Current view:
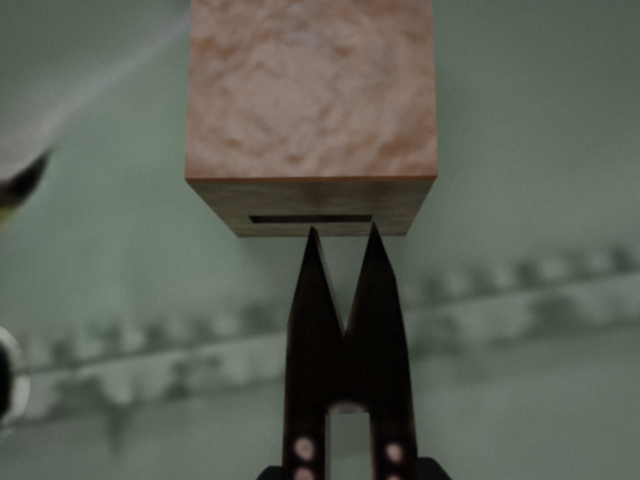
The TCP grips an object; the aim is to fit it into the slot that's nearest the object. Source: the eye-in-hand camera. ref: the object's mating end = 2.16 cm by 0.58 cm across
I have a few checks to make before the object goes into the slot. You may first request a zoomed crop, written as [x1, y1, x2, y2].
[150, 120, 510, 480]
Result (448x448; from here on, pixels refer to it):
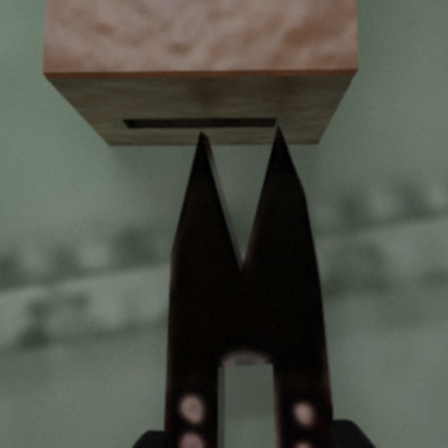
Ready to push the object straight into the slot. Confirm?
No. Roll the object 8° clockwise, as seen from its tail end. Shift the object 0.0062 m left and 0.0028 m away from the camera. Then push it straight in.
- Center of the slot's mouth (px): [200, 123]
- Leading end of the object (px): [242, 129]
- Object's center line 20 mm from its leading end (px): [244, 269]
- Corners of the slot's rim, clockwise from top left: [121, 119], [276, 117], [275, 127], [128, 128]
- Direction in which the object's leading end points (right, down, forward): [-0.01, -0.99, 0.15]
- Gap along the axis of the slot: 0.0016 m
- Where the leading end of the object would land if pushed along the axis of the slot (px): [242, 119]
